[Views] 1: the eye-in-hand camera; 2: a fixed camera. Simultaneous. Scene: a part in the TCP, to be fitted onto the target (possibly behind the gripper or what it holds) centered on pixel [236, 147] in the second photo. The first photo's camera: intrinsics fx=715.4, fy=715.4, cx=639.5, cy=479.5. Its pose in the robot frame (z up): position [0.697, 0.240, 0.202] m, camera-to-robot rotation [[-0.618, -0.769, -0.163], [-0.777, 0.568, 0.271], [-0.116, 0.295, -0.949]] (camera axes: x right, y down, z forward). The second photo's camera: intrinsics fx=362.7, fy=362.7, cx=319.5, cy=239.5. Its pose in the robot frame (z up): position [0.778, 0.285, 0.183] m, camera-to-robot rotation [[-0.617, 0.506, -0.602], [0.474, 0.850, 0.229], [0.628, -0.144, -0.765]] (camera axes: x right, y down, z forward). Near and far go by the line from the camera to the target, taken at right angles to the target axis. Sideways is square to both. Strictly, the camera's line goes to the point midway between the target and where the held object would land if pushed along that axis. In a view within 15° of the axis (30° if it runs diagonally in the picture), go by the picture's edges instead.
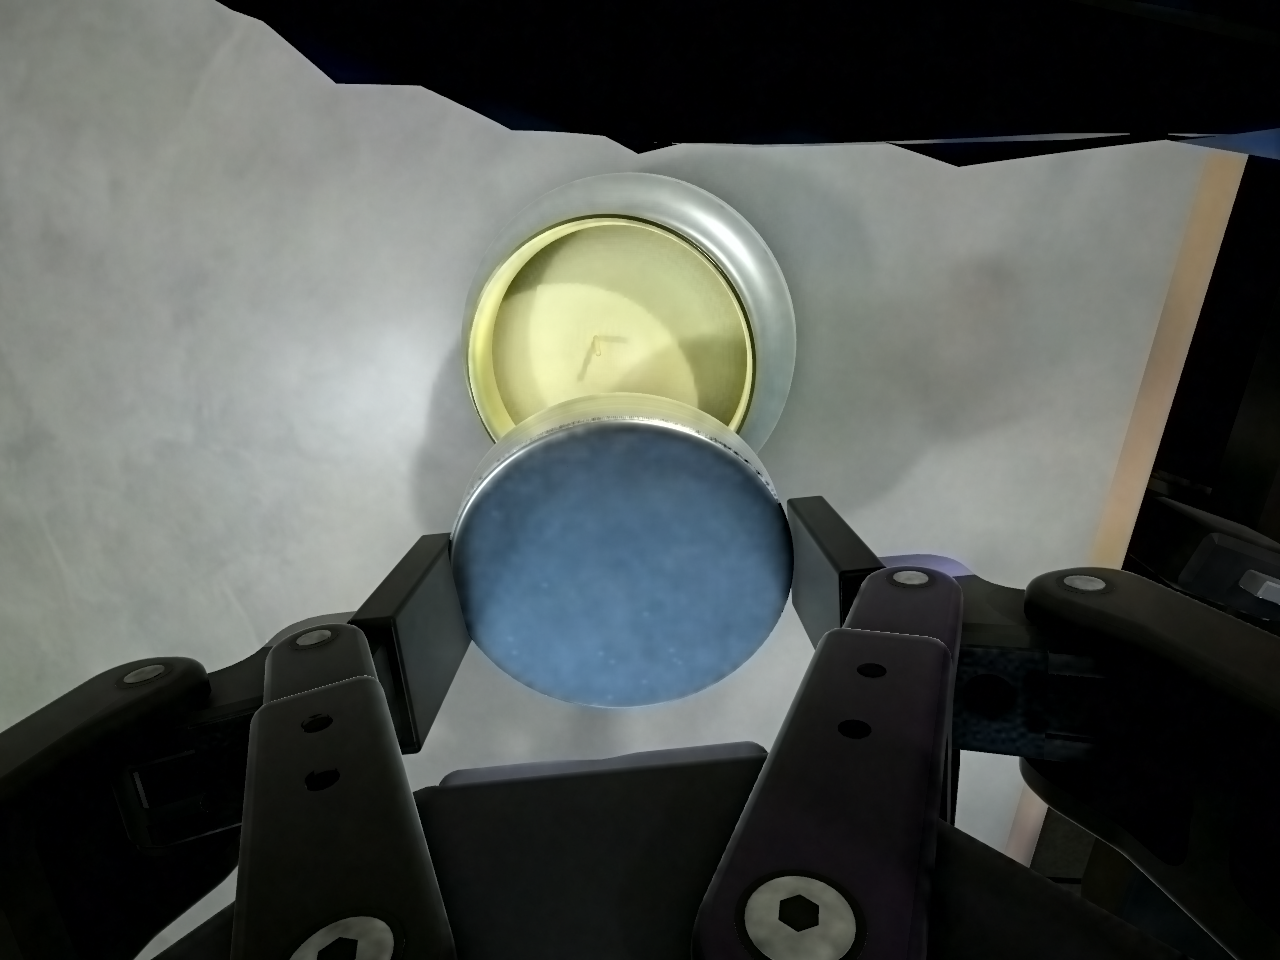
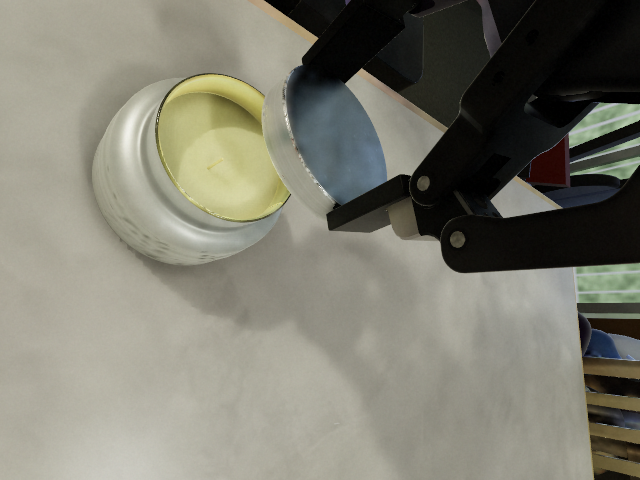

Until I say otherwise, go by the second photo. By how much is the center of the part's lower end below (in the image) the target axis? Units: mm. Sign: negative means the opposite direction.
18.8
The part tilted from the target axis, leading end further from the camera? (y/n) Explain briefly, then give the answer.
If it were straight, the part would be seen about 45° from end-on
It's seen about 57° from end-on
Its tail end leans 57 - 45 = 12° further from the camera, so its leading end points nearer to the camera
So: no
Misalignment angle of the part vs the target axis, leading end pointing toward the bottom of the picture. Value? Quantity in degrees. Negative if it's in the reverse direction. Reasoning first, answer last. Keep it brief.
Leading end at [320, 152]
10 mm back along its center line: [338, 141]
If it were straight, that would be at [336, 143]
The difference has a component of 0.3 px toward the top of the picture
At about 2.54 px/mm, that's 0.3 / 2.54 = 0.1 mm
Its tail end leans asin(0.1 / 10) = 1° that way, so its leading end points toward the bottom of the picture
So: 1
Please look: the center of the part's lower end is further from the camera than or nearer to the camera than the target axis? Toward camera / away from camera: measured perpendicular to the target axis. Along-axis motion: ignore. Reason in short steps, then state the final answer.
The second photo: leading end at [320, 152], target at [236, 147]
The first photo: leading end at [621, 544], target at [607, 369]
Let g be the gap along the axis, d the offset away from the second photo's camera, and s the offset downward in the second photo
s ≈ 18.8 mm
In the second photo it looks 26.9 mm out along the axis: 0.57 g + 0.82 d - 0.09 s = 26.9
In the first photo it looks 26.8 mm across the axis (down is positive): 1.0 d - 0.03 s = 26.8
Solving: g = 10.8 mm, d = 27.4 mm
So: further
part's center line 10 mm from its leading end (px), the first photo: [622, 572]
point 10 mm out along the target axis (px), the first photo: [599, 377]
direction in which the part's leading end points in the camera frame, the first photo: [-0.04, -0.44, 0.90]
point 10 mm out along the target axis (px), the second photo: [248, 138]
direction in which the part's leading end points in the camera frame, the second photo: [-0.74, 0.27, 0.62]
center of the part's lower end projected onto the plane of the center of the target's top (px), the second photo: [305, 160]
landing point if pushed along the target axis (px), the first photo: [628, 524]
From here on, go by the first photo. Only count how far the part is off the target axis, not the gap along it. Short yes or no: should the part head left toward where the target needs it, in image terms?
Yes
